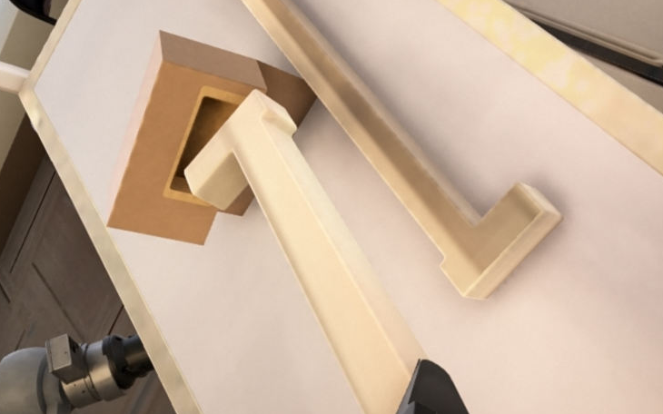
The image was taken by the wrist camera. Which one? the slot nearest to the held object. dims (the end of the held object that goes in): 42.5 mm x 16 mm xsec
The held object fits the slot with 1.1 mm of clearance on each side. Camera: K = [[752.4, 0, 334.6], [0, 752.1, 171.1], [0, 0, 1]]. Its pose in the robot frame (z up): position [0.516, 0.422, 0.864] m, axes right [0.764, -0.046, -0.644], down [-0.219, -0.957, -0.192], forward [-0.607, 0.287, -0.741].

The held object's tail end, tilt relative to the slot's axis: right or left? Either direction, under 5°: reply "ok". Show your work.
Leading end at (233, 139)
50 mm back along its center line: (273, 217)
If it were straight, that would be at (253, 214)
The difference has a component of 19.4 px right
At about 3.11 px/mm, that's 19.4 / 3.11 = 6.2 mm
Its tail end leans asin(6.2 / 50) = 7° that way, so its leading end points left
Answer: right
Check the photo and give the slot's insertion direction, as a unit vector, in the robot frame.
[-0.56, 0.74, -0.36]
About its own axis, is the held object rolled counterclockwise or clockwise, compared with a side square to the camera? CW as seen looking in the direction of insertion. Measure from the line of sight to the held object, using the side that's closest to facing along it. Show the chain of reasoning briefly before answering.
Across its leading end, its midline runs from (198, 179) to (270, 97)
Square to the camera, that would run from (182, 164) to (284, 114)
So it's rolled about 27° counterclockwise
Answer: counterclockwise
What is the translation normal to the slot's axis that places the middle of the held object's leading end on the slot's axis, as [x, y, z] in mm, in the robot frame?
[-13.2, -10.4, -0.9]
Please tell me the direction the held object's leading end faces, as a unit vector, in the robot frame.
[-0.62, 0.75, -0.22]
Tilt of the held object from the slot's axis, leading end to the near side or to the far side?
near side
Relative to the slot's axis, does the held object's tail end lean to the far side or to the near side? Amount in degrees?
far side, 4°
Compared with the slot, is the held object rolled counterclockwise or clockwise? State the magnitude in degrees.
clockwise, 20°
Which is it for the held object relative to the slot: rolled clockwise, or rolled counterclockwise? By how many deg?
clockwise, 20°
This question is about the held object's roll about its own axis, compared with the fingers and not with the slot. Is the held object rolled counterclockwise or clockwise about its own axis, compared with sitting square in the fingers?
clockwise
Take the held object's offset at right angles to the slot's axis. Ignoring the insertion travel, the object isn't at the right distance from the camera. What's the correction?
Move it farther from the camera.
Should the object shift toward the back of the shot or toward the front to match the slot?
Toward the back
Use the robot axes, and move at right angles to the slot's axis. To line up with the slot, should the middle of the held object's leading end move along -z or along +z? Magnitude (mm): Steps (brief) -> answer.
Move right ≈ -10.7 mm, along [0.70, 0.20, -0.68]
Move to the far side ≈ 13.0 mm, along [-0.44, -0.64, -0.64]
z: -10.7 × -0.68 + 13.0 × -0.64 = -1.0 mm
Answer: -z, 1.0 mm
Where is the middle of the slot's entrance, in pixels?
(207, 148)
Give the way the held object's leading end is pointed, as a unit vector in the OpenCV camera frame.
[-0.36, -0.54, 0.76]
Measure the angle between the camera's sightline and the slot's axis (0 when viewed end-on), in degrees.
30°
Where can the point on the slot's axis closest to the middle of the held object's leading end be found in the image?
(212, 173)
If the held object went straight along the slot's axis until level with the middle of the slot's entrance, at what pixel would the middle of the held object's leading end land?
(227, 115)
